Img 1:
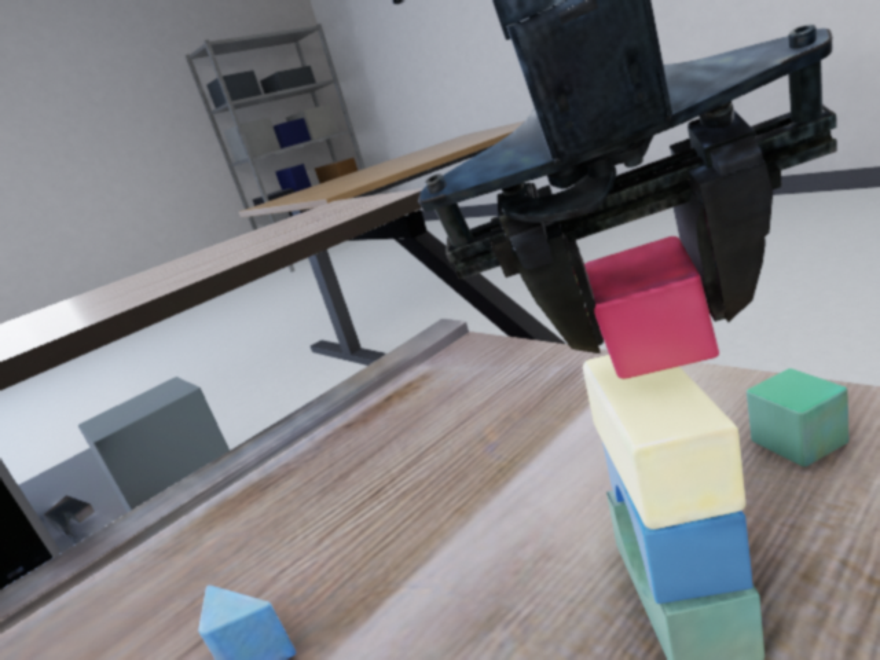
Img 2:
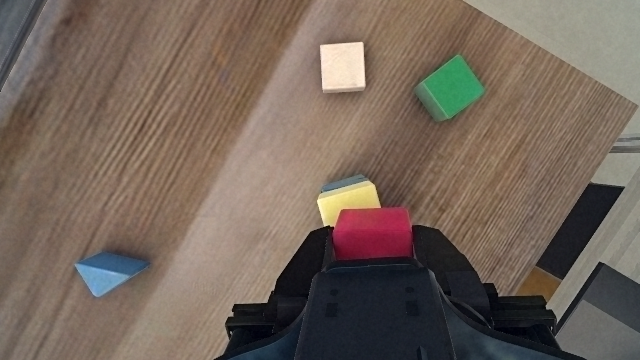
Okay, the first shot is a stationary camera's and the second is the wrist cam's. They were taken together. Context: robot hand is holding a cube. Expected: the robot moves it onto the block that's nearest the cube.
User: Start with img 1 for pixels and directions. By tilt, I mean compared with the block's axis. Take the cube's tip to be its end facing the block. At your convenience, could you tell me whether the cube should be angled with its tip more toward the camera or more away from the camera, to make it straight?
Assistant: Toward

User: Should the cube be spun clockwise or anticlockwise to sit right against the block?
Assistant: anticlockwise

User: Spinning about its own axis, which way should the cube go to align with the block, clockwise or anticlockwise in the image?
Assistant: It should go anticlockwise.

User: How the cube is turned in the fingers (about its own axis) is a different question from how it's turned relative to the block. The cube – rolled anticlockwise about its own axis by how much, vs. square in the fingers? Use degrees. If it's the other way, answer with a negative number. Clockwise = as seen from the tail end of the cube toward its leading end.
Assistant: -2.3

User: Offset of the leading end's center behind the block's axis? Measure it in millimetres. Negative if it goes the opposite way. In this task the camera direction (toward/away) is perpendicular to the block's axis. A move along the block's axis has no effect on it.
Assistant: 8.3

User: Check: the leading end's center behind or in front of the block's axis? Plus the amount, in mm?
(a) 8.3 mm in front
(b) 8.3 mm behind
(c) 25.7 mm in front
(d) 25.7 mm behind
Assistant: b

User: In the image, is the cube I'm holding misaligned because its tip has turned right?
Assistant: Yes
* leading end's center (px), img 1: (659, 343)
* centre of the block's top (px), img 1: (647, 387)
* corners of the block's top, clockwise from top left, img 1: (582, 359), (658, 341), (737, 424), (633, 447)
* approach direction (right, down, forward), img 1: [0.26, 0.90, 0.35]
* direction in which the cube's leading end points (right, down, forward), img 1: [0.40, 0.80, 0.45]
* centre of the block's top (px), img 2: (361, 249)
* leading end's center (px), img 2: (375, 237)
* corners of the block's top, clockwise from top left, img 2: (317, 199), (373, 183), (405, 299), (349, 313)
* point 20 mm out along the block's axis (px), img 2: (365, 261)
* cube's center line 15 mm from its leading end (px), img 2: (375, 251)
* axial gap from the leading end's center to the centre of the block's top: 10.8 mm
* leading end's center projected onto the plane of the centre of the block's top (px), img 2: (373, 232)
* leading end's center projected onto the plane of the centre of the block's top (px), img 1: (663, 372)

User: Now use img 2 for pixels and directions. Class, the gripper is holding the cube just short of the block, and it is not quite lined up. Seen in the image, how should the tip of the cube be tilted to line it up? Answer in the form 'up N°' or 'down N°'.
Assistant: down 9.8°

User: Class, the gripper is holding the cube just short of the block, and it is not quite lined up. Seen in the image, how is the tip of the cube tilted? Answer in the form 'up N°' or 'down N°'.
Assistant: up 9.8°
